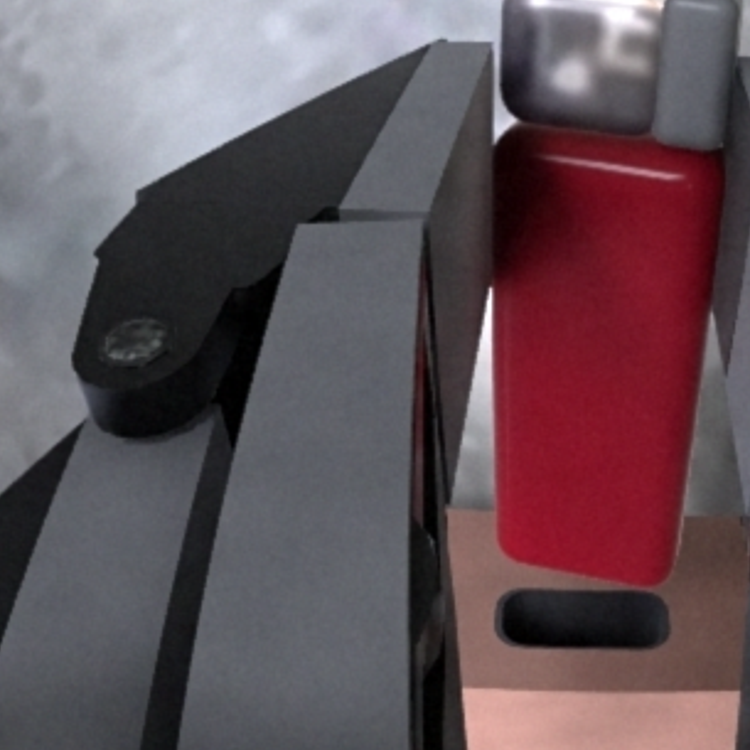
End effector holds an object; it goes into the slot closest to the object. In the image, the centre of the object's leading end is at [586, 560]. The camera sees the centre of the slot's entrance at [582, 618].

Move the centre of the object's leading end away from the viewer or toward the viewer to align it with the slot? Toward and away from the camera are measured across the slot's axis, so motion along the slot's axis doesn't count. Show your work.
Leading end at [586, 560], slot at [582, 618]
Gap along the axis ≈ 20.7 mm
Pushed straight in, it lands at [582, 649]
Its miss has a component of 30.6 px toward the viewer
Scale that way ≈ 4.82 px/mm
Offset = 30.6 / 4.82 = 6.3 mm
So: away
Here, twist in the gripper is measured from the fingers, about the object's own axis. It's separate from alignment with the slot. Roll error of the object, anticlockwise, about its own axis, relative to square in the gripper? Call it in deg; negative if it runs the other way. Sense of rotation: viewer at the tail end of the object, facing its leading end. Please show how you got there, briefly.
Across its leading end, its midline runs from [507, 543] to [667, 576]
Square in the fingers, that would run from [503, 556] to [668, 562]
So it's rolled about 13° clockwise
So: -13
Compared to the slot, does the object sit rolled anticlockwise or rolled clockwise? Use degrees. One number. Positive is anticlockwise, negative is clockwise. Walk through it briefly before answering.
Across its leading end, its midline runs from [507, 543] to [667, 576]
Matched to the slot, that would run from [503, 557] to [667, 561]
So it's rolled about 14° clockwise
So: -14
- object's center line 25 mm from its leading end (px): [595, 419]
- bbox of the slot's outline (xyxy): [501, 590, 662, 647]
